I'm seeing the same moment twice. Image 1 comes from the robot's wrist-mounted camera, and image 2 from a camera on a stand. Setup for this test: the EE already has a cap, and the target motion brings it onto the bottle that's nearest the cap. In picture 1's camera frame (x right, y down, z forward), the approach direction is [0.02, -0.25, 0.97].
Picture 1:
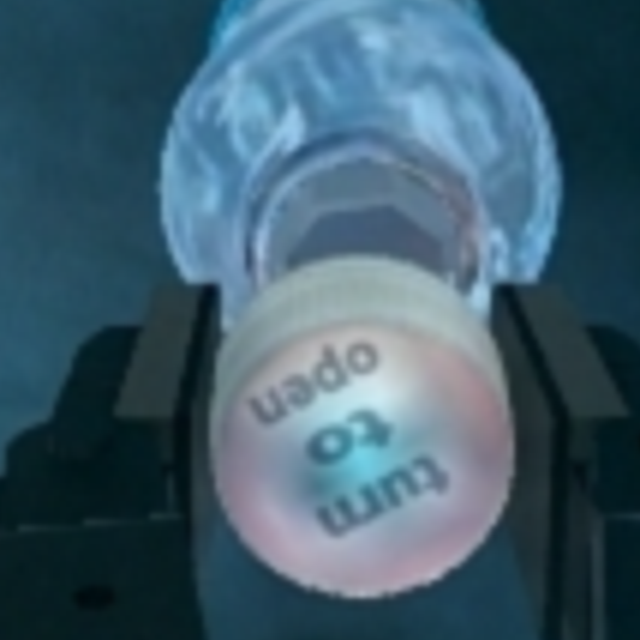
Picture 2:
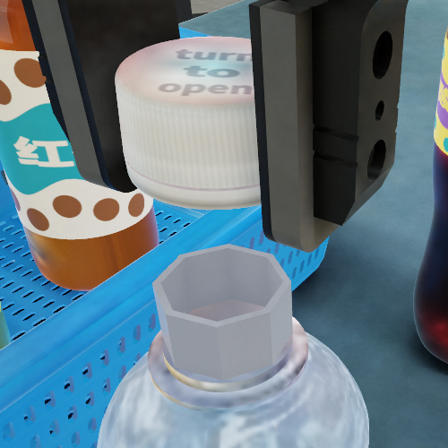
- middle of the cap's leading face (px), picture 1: [357, 392]
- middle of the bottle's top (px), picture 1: [366, 291]
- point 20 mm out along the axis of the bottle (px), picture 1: [371, 354]
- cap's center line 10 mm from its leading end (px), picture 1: [361, 433]
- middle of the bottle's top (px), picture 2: [222, 282]
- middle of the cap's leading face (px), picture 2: [225, 162]
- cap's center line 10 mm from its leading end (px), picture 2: [219, 107]
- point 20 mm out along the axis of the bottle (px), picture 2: [212, 191]
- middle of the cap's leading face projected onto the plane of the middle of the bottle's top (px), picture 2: [236, 278]
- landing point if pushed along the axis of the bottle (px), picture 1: [353, 308]

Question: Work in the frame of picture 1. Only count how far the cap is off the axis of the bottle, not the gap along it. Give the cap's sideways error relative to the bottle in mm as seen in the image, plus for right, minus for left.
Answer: -1.8 mm

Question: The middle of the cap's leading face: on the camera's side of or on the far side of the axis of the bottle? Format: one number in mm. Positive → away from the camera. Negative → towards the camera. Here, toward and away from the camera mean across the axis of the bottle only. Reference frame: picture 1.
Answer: 2.1

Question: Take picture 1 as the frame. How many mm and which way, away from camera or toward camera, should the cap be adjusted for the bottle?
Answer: 2.1 mm toward the camera.

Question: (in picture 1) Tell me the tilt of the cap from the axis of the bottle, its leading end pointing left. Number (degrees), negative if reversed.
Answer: 1

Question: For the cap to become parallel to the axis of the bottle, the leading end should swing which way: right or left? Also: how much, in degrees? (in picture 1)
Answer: 1° right

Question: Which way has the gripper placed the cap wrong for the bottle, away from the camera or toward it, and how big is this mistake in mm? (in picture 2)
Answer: Away from the camera, 0.7 mm.
